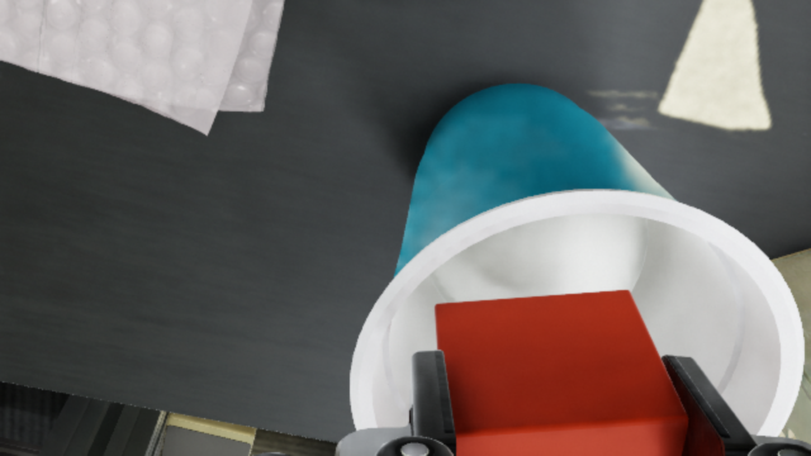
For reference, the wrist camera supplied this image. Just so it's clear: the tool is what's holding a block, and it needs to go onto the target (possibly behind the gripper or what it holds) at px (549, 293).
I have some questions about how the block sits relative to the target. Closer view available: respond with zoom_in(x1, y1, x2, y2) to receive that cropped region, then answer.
zoom_in(360, 196, 620, 456)
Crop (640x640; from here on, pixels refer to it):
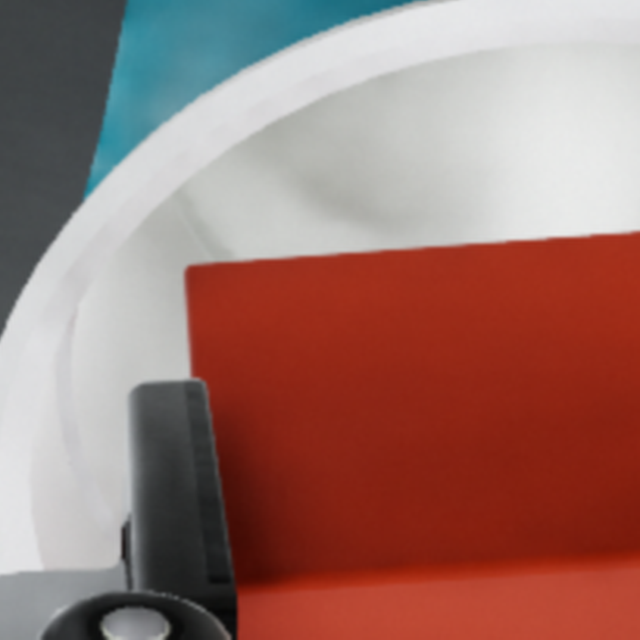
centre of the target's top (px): [466, 238]
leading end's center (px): [426, 436]
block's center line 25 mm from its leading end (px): [467, 618]
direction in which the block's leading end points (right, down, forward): [-0.01, -0.46, 0.89]
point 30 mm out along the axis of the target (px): [515, 409]
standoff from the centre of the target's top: 32 mm
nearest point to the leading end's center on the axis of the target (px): [518, 420]
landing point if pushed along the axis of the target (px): [385, 253]

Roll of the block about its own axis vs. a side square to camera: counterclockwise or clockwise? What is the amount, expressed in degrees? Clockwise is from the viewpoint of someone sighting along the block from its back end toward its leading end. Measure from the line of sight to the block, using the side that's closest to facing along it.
clockwise, 9.4°

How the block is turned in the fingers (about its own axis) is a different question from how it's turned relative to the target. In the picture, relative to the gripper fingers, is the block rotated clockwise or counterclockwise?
It's rotated counterclockwise.

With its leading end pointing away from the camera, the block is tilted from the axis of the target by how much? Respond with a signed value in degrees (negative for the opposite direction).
1.2
